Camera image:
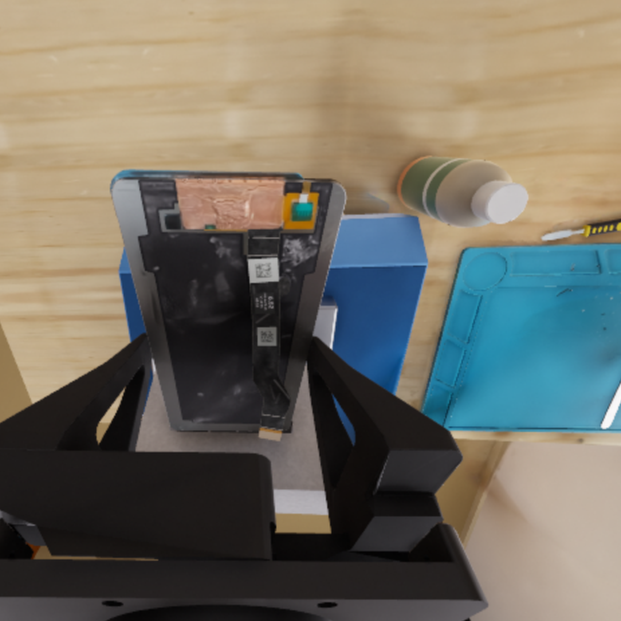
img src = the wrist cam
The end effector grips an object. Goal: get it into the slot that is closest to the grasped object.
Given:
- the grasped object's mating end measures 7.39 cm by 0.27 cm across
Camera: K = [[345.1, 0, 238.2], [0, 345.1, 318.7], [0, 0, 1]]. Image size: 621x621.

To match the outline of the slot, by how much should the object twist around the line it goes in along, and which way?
Clockwise, 2°.
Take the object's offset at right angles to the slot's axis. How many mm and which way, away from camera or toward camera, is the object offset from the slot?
4.6 mm toward the camera.
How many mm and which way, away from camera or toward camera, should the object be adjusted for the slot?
4.6 mm away from the camera.
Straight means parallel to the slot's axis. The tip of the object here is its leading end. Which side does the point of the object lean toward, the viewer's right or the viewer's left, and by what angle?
The viewer's left, 4°
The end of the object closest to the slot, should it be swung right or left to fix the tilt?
It should be swung right.
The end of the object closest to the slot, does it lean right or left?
It leans left.
